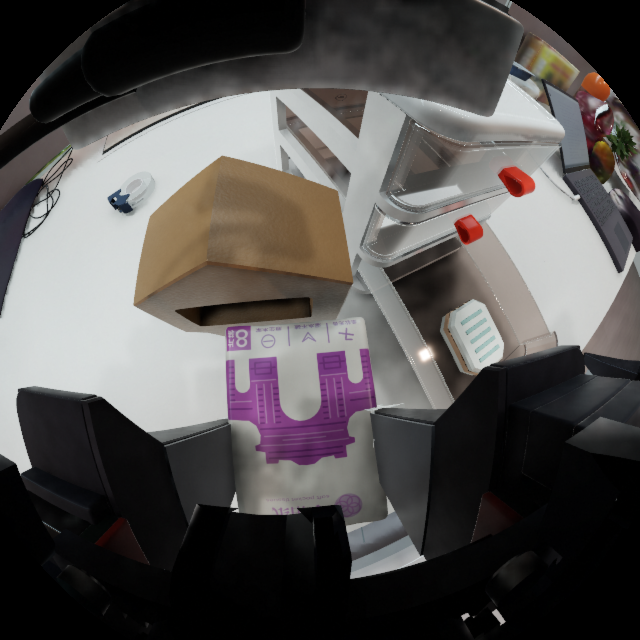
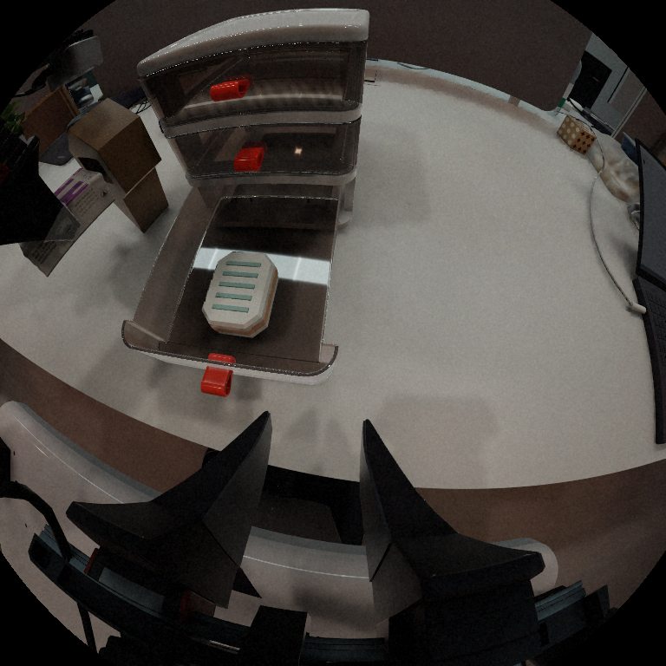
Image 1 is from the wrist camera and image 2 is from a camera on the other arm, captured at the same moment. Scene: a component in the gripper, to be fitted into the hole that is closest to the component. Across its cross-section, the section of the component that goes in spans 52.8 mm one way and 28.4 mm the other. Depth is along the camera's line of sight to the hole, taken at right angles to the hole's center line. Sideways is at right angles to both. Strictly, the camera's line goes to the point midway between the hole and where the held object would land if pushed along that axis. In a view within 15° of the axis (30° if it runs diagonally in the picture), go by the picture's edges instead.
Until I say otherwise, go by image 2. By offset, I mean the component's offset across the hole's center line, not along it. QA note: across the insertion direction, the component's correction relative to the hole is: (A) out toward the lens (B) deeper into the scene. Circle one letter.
B

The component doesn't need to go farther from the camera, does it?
Yes, it does.

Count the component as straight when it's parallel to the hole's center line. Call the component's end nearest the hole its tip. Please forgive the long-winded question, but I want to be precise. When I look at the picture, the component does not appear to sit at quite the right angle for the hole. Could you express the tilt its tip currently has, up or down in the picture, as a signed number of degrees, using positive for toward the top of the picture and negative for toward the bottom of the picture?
-5°

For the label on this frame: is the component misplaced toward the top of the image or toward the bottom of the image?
Bottom

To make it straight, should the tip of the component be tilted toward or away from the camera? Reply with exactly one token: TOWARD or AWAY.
TOWARD
